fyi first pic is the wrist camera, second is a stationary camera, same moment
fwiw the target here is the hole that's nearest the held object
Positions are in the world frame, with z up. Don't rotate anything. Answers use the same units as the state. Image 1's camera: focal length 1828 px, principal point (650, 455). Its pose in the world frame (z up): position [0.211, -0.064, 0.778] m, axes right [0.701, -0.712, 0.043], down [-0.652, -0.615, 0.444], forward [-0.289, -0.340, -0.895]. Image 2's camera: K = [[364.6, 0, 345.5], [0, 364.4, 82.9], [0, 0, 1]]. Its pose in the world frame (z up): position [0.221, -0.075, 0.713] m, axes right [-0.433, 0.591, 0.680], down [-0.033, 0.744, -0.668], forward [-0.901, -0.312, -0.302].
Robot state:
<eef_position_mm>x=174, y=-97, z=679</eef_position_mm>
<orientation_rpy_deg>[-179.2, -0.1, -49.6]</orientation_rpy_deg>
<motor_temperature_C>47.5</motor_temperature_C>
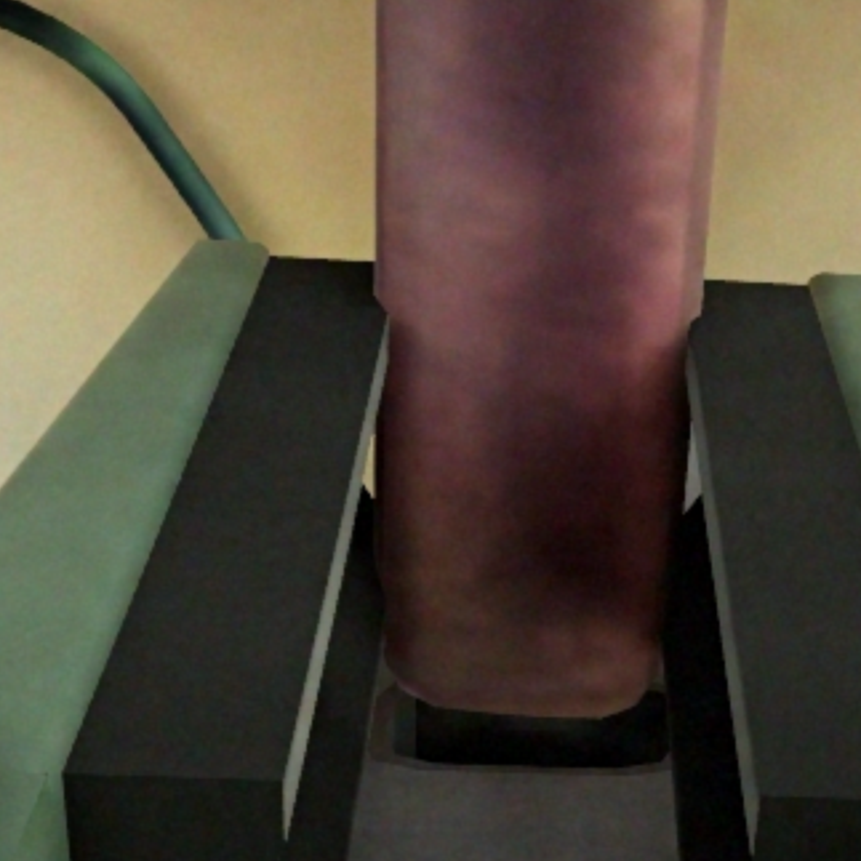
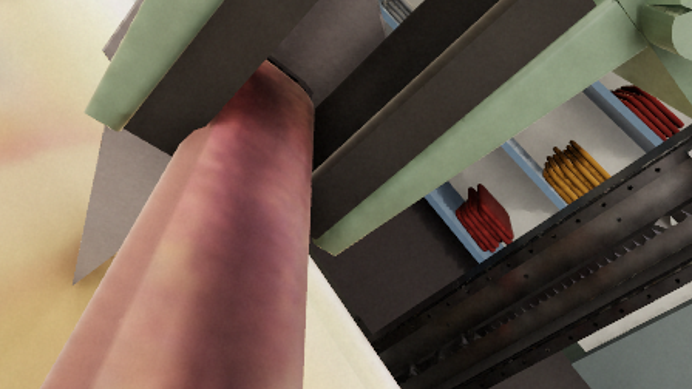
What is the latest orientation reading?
[-179.2, -0.1, -49.6]

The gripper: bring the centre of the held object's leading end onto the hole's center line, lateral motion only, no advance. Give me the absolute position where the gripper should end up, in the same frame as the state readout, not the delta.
x=174, y=-97, z=676
